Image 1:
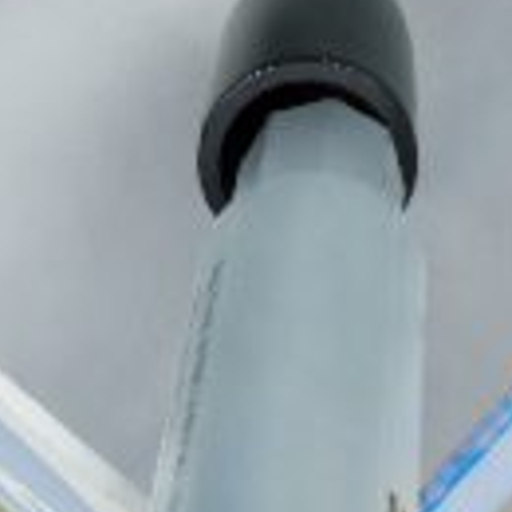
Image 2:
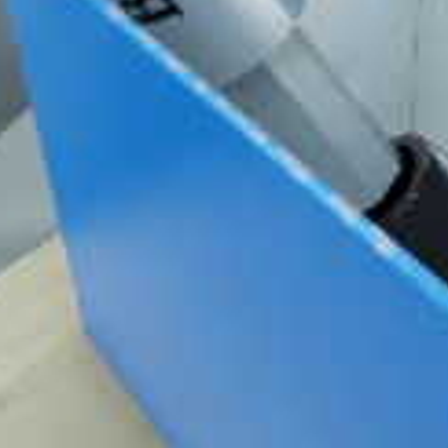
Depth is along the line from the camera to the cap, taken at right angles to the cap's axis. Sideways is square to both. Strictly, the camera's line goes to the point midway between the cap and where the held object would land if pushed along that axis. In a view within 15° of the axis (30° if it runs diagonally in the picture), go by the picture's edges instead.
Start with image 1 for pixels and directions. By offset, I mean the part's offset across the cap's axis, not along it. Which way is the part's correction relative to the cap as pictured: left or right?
Left
